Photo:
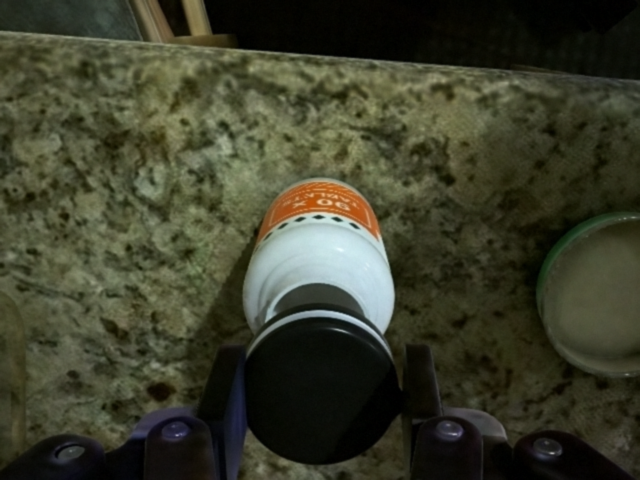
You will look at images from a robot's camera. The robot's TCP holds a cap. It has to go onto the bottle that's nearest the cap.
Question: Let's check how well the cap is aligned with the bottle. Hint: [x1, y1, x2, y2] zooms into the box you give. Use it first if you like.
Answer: [210, 190, 500, 480]
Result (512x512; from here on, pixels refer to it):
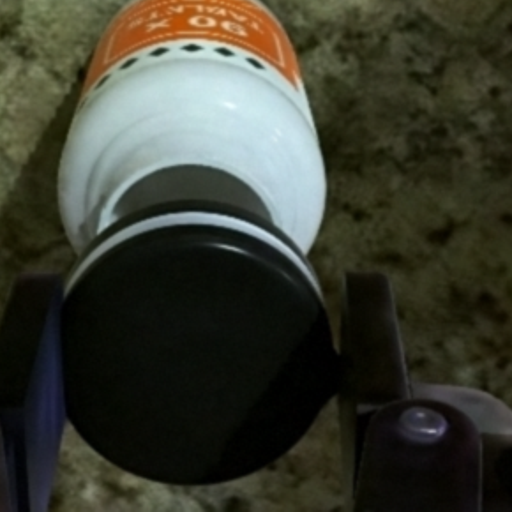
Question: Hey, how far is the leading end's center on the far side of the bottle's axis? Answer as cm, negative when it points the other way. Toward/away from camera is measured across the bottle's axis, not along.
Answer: 0.23
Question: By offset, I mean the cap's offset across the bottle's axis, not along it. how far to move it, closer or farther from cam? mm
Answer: closer, 2.3 mm
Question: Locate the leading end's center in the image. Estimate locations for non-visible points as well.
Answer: [191, 321]
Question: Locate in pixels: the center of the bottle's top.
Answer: [190, 245]
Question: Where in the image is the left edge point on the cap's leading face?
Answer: [58, 319]
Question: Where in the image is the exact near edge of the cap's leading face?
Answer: [194, 197]
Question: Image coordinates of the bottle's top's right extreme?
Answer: [284, 247]
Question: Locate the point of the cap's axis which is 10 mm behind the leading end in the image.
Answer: [192, 354]
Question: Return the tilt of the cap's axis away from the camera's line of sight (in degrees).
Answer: 27°
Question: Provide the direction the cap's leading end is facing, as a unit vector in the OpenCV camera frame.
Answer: [-0.01, -0.28, 0.96]
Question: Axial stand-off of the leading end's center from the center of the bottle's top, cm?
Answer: 2.29 cm
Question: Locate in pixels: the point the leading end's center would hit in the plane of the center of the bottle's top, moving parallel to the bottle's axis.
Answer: [193, 258]
